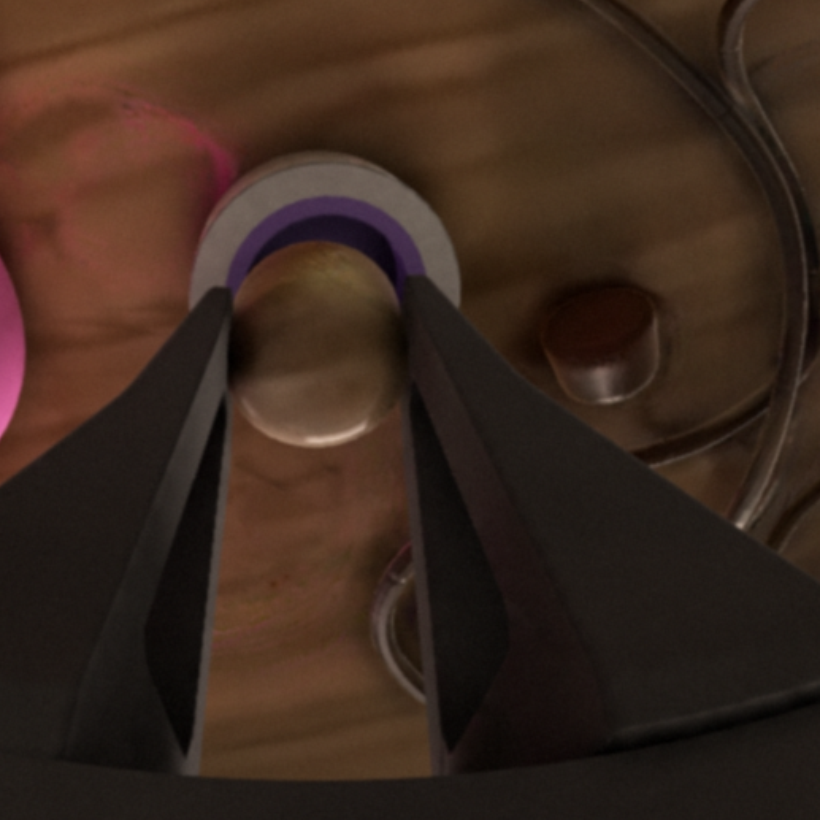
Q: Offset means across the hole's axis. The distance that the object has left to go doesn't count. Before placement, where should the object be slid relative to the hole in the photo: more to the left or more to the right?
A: It should be slid more to the right.

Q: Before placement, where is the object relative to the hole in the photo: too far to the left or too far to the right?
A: It's too far to the left.

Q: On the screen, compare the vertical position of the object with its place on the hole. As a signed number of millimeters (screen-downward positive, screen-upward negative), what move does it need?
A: +2.8 mm

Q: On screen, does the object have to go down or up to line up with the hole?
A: Down

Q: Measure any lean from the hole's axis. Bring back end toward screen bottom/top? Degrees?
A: Toward screen top, 2.5°

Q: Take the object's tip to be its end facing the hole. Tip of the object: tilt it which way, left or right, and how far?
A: 3.6° to the left

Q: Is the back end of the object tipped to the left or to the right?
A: left
